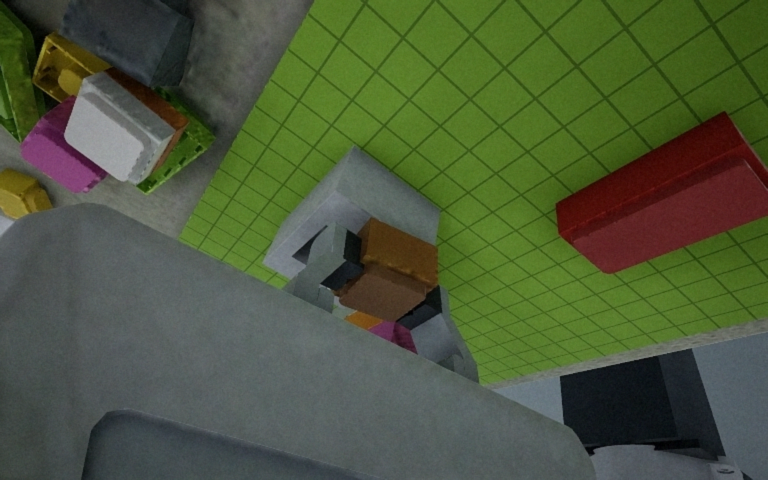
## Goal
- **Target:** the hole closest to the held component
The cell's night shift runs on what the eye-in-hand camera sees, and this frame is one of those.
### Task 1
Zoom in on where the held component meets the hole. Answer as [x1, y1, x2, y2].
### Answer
[160, 70, 540, 450]
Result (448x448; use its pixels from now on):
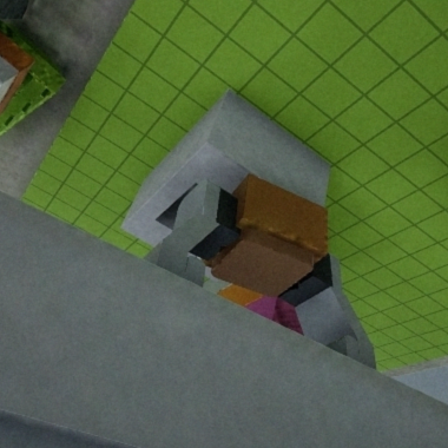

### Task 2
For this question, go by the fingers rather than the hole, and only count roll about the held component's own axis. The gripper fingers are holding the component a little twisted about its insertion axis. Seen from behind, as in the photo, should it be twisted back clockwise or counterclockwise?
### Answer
Clockwise

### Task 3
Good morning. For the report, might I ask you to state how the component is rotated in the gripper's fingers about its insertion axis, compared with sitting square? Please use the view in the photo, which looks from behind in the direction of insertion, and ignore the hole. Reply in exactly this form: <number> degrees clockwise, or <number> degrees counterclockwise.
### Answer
10 degrees counterclockwise

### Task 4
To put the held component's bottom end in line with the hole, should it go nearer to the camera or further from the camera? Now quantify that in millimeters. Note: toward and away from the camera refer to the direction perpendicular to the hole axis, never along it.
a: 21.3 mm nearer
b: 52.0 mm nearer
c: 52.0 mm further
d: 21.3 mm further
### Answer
d

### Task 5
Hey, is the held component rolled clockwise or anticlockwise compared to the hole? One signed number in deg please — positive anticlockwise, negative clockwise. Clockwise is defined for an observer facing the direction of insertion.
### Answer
7

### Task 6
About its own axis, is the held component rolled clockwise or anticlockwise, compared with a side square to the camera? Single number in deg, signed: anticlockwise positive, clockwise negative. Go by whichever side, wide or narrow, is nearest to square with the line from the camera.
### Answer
-27

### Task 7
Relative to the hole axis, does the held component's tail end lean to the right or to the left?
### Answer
right
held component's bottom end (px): [266, 214]
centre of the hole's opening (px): [209, 224]
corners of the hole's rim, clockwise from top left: [154, 219], [195, 182], [267, 228], [221, 258]
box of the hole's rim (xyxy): [154, 182, 267, 258]
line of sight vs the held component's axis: 51°
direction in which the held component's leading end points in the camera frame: [0.08, -0.76, 0.65]
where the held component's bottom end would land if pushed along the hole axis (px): [268, 206]
